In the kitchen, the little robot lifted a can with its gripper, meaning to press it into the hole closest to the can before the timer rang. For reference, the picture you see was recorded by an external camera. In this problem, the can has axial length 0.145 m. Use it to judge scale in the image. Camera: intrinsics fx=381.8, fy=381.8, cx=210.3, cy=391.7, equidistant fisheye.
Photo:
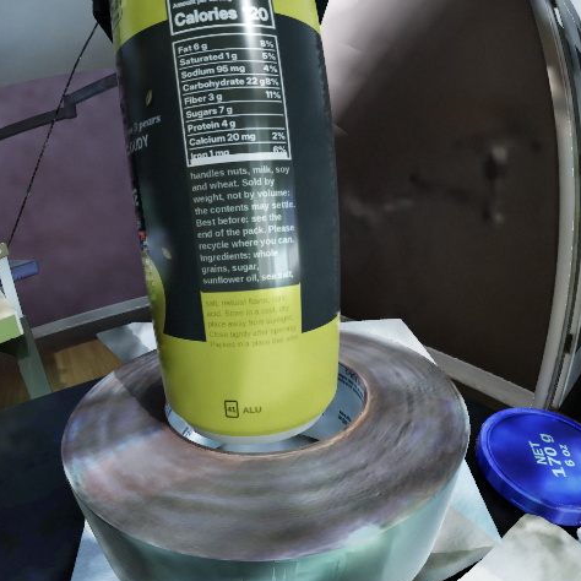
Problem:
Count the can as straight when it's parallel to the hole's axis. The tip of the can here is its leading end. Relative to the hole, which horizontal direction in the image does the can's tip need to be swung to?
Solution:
Right
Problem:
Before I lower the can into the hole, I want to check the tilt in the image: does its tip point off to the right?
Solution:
No
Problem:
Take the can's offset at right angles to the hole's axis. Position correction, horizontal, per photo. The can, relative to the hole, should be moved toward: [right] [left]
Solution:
Right
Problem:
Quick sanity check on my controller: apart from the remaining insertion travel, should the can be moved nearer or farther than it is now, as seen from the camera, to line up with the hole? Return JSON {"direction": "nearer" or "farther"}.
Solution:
{"direction": "farther"}
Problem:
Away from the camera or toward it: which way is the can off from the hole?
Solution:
toward
